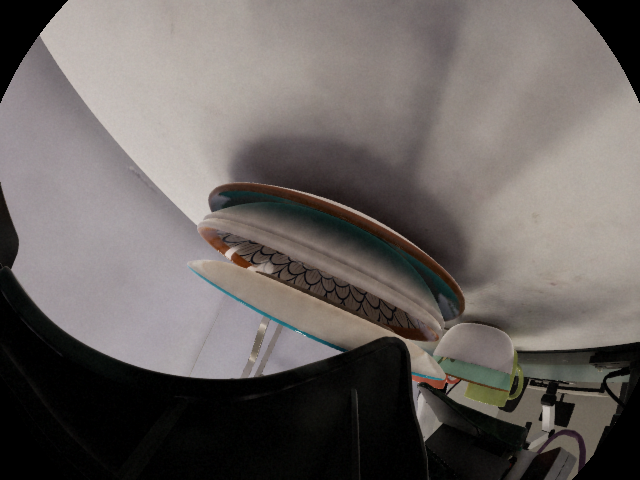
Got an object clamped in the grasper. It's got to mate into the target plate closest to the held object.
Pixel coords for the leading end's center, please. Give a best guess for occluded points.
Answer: (323, 305)
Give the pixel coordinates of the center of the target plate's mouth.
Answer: (313, 295)
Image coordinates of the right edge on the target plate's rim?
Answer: (420, 340)
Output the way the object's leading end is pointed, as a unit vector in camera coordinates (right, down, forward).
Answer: [0.41, -0.86, 0.32]
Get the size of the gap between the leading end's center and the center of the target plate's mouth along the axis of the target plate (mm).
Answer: 4.1 mm
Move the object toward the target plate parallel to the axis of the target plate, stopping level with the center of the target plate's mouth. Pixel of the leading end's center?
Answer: (325, 300)
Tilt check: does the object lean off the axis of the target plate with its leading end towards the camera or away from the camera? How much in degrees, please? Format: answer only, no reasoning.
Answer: 0°
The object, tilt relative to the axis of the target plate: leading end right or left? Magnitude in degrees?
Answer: left, 1°
